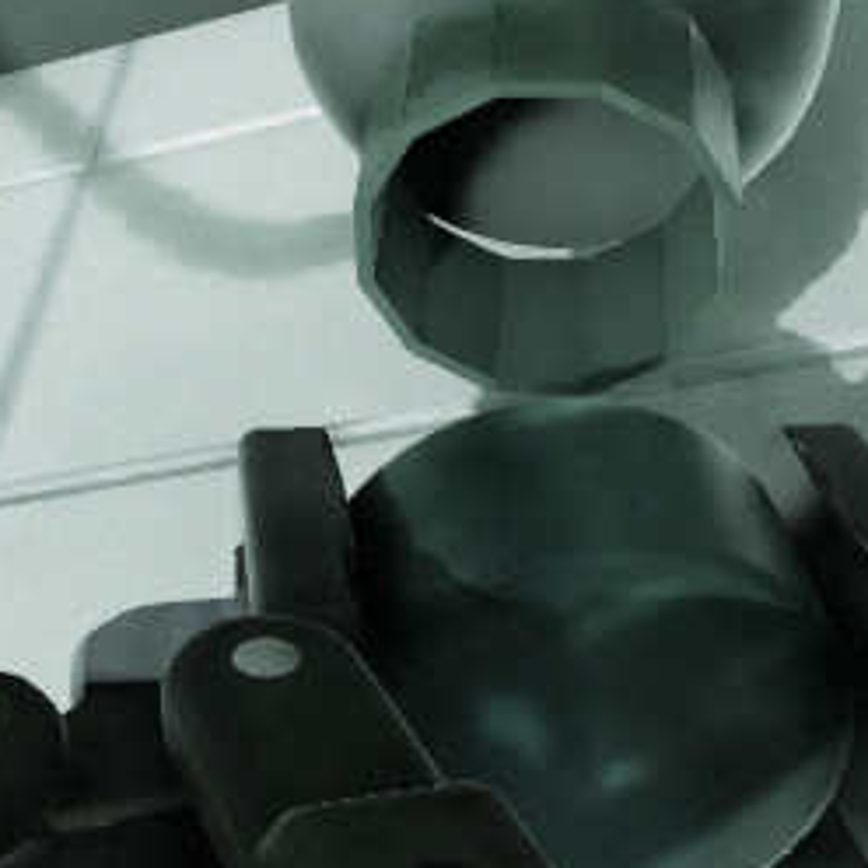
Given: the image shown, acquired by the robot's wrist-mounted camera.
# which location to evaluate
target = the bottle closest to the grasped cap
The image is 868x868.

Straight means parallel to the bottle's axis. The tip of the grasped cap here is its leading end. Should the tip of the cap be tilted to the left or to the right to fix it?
The tip should be tilted to the right.
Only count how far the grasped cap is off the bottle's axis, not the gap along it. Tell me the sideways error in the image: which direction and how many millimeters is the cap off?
Right, 0.8 mm
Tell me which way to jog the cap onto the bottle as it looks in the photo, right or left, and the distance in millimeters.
Left, 0.8 millimeters
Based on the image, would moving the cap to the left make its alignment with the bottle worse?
No
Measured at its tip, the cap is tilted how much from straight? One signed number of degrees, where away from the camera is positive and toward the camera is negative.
+9°
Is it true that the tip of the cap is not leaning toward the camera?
Yes
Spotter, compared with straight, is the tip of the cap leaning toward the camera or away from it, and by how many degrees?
Away from the camera, 9°
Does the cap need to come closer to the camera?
Yes.
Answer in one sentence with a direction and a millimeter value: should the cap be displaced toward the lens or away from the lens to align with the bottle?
It should be displaced 17.9 mm toward the lens.
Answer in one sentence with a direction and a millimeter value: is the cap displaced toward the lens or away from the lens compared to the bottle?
It is displaced 17.9 mm away from the lens.
